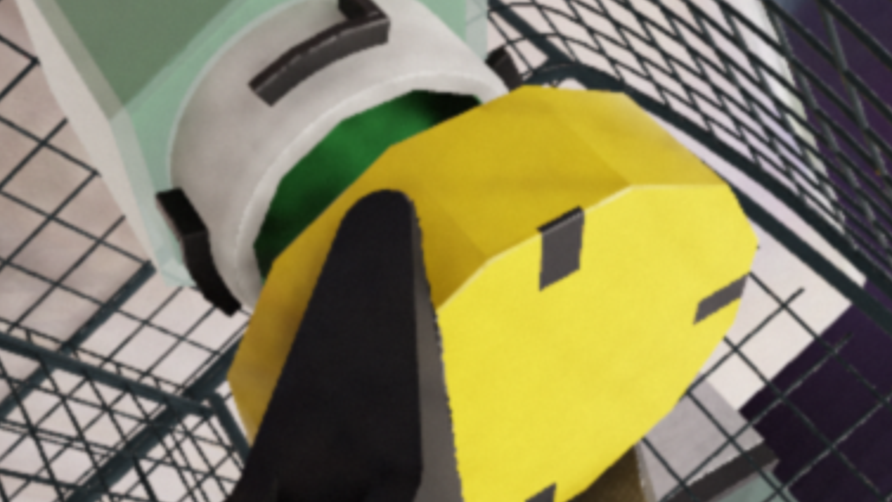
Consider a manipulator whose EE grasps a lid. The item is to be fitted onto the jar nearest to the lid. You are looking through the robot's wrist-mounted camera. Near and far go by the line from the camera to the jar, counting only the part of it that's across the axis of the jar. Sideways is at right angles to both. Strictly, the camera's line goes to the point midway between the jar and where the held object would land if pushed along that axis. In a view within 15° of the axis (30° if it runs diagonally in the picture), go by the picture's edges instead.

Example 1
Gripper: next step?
It's lined up and straight, so slide it straight on.
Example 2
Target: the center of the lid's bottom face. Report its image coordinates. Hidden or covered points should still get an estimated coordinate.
(462, 296)
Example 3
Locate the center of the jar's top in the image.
(389, 213)
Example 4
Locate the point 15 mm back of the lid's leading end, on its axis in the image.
(533, 381)
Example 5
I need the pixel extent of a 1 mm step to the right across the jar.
7.5
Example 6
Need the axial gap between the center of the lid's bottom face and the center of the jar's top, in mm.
18 mm
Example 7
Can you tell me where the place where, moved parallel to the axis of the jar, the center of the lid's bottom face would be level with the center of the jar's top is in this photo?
(390, 208)
